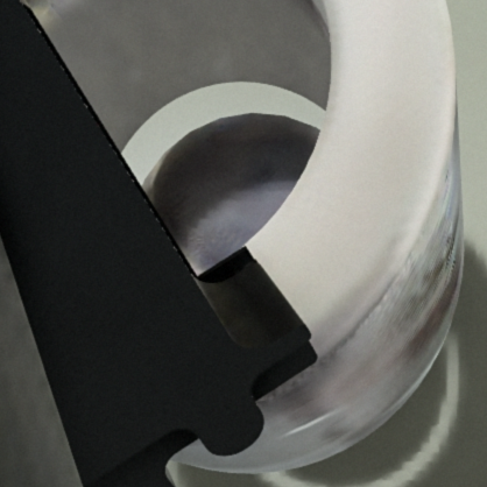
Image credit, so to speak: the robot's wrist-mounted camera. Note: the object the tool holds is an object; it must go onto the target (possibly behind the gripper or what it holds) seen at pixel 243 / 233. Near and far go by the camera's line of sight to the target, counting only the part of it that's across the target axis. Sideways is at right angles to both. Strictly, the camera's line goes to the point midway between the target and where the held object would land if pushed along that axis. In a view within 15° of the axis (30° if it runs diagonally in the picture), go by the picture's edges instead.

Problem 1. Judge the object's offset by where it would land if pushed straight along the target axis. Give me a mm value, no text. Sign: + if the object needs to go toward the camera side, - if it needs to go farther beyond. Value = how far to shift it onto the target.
2.1
